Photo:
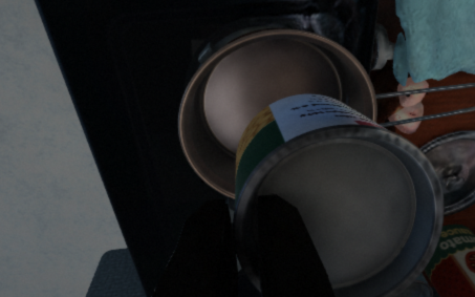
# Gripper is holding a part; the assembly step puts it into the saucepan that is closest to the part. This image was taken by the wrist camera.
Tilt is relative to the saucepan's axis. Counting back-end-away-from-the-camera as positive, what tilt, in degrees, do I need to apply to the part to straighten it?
14.0 degrees
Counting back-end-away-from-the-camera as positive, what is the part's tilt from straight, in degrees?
-14.0 degrees
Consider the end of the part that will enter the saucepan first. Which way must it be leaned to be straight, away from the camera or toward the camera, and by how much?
Toward the camera, 14.0°
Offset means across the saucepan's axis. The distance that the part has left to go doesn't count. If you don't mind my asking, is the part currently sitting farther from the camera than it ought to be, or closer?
farther
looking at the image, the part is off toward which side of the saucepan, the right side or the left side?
the right side
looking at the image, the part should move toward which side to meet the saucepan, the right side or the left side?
the left side
